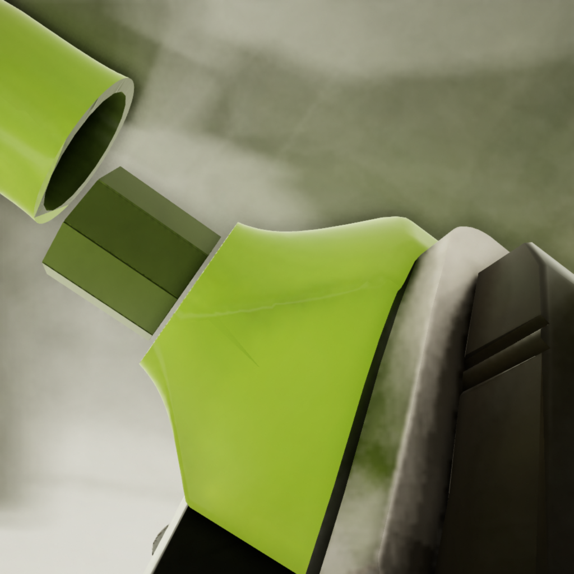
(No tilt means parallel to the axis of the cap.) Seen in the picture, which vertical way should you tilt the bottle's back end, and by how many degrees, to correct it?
Up, 2°
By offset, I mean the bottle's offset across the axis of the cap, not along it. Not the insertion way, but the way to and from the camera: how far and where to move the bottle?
2.5 mm farther from the camera
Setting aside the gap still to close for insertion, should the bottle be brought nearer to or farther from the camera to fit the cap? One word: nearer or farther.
farther
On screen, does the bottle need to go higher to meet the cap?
Yes
